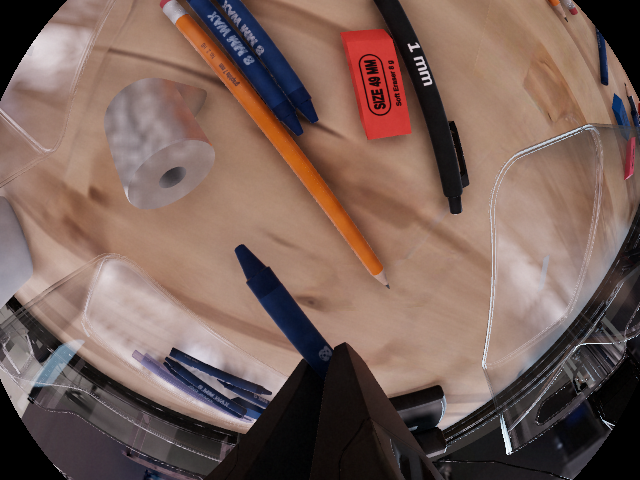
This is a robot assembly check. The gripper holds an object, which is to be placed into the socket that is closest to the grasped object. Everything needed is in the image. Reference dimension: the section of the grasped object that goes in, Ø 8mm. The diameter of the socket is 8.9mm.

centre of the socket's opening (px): (172, 177)
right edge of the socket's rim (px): (185, 169)
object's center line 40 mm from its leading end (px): (322, 358)
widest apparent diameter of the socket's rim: 31 px
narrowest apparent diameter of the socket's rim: 16 px
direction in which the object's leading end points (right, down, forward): [-0.58, -0.82, -0.02]
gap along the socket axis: 27 mm
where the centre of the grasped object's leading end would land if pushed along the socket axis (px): (192, 173)
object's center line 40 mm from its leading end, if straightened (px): (324, 358)

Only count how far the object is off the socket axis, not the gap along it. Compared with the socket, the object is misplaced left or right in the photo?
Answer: Right

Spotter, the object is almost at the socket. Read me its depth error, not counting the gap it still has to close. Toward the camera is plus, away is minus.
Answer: -4 mm

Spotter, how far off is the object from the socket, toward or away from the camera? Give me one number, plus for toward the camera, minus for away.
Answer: -4 mm

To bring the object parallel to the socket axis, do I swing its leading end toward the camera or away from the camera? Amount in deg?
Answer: away, 1.4°
